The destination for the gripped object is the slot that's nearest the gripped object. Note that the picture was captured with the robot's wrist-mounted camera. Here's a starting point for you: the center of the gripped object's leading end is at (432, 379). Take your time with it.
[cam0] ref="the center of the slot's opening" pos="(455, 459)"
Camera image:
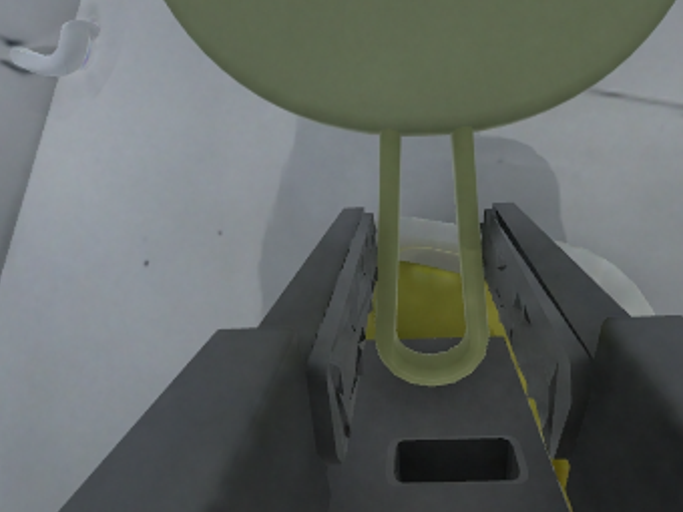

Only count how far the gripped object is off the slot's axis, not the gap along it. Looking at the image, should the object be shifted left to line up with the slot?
No
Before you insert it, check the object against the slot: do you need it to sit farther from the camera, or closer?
Closer
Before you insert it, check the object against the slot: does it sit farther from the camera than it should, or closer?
Farther
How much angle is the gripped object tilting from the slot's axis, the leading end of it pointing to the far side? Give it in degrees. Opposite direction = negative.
-14
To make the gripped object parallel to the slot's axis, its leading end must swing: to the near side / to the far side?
Far side
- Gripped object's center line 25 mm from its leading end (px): (429, 264)
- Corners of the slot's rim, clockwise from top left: (395, 440), (510, 437), (522, 480), (393, 483)
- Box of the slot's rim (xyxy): [393, 437, 522, 483]
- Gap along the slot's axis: 12 mm
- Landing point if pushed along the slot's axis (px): (433, 418)
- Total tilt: 14 degrees
